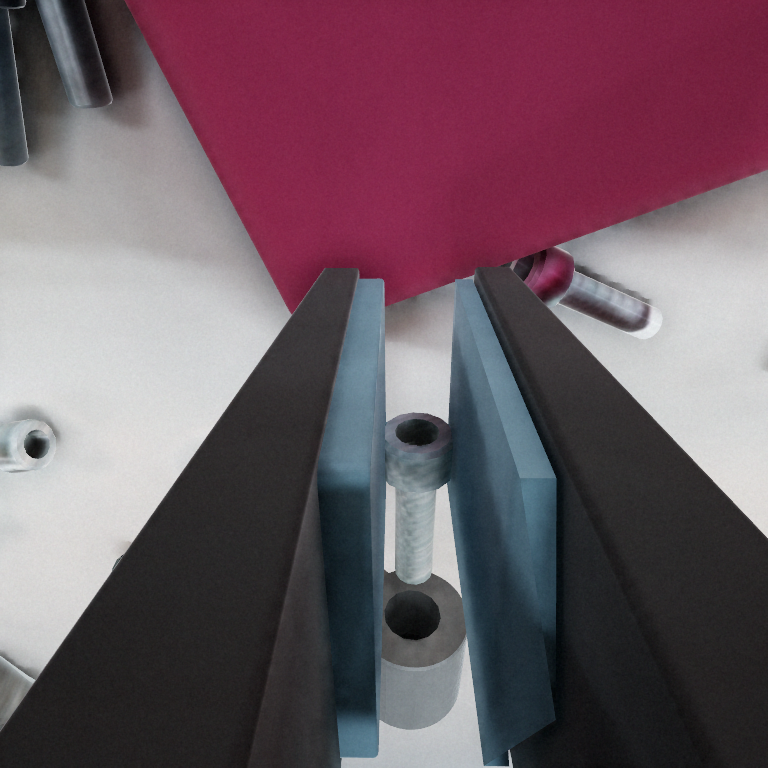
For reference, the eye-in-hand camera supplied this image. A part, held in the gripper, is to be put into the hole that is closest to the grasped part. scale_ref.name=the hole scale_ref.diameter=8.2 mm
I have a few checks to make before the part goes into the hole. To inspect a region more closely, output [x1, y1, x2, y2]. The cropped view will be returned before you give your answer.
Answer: [240, 440, 530, 730]
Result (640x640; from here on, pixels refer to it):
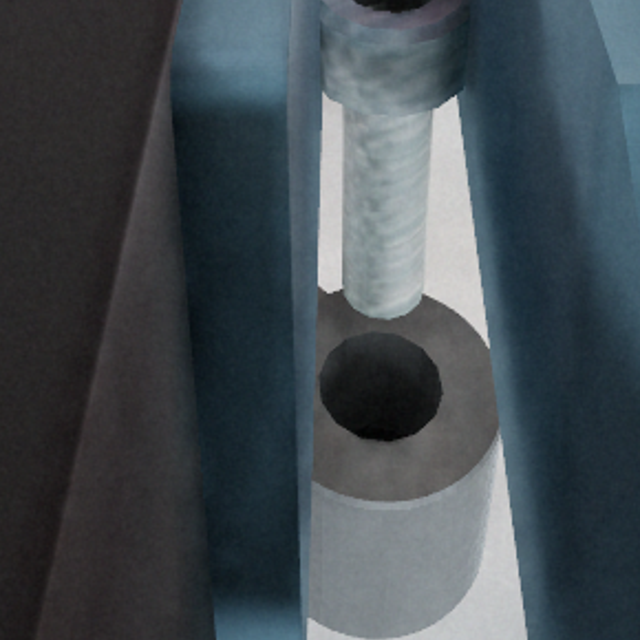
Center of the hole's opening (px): (380, 384)
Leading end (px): (382, 289)
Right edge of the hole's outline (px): (442, 389)
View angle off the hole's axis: 35 degrees
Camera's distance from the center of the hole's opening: 8.6 cm
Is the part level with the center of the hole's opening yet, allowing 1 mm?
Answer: No
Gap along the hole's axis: 3.3 mm
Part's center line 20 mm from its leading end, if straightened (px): (395, 64)
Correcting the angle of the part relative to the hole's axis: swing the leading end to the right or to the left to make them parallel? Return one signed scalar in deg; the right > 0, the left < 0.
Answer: -1
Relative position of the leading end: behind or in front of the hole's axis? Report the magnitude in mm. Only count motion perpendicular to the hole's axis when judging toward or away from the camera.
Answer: Behind, 4.9 mm
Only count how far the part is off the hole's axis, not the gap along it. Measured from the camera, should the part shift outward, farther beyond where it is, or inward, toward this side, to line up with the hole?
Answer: Inward
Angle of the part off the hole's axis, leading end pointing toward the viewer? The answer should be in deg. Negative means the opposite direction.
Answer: 0
